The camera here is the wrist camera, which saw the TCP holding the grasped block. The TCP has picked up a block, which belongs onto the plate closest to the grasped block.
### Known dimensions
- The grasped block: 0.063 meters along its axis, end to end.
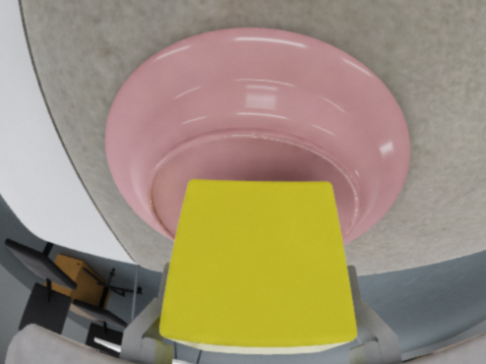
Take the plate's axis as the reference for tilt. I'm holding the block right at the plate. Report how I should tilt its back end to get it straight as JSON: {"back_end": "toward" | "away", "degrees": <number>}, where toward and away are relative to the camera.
{"back_end": "toward", "degrees": 5}
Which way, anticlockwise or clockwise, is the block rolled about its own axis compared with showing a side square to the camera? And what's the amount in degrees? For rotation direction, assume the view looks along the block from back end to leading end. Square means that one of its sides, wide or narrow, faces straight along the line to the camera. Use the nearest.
2 degrees anticlockwise
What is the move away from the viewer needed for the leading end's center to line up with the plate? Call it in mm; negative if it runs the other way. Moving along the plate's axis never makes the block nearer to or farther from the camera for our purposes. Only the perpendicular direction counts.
20.1
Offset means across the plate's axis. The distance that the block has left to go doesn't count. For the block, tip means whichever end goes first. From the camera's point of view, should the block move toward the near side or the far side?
Toward the far side.
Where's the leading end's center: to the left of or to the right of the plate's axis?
right
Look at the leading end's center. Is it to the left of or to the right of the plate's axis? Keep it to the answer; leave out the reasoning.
right
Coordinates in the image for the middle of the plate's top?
(252, 219)
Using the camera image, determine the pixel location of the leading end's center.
(260, 217)
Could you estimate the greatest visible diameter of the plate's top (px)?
205
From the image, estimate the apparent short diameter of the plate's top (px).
128
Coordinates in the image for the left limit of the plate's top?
(154, 209)
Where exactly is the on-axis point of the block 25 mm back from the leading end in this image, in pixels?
(259, 265)
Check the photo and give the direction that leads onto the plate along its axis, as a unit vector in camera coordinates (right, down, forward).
[-0.03, -0.56, 0.83]
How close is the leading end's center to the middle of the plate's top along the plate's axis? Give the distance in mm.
13.3 mm
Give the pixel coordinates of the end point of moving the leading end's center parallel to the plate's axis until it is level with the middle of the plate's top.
(261, 197)
